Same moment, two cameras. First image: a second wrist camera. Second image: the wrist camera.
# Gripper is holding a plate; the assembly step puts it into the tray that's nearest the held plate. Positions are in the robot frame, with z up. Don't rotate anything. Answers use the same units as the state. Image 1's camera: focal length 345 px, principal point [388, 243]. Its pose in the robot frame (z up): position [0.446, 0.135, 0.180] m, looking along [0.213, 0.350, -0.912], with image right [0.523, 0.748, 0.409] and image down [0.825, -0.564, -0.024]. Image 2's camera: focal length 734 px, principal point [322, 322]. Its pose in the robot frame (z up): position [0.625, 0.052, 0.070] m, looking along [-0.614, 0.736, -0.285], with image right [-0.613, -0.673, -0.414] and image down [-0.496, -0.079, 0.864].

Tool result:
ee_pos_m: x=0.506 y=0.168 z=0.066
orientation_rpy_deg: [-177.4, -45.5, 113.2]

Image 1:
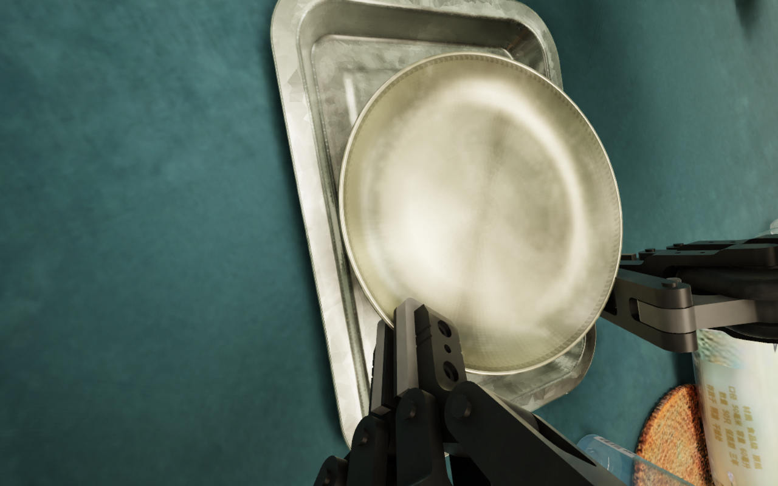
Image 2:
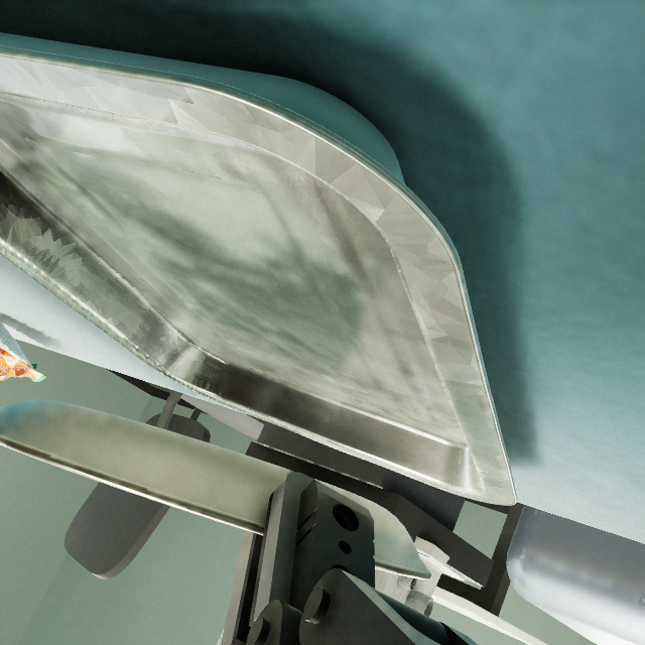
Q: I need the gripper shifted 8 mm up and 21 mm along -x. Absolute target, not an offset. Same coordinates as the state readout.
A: x=0.485 y=0.168 z=0.074
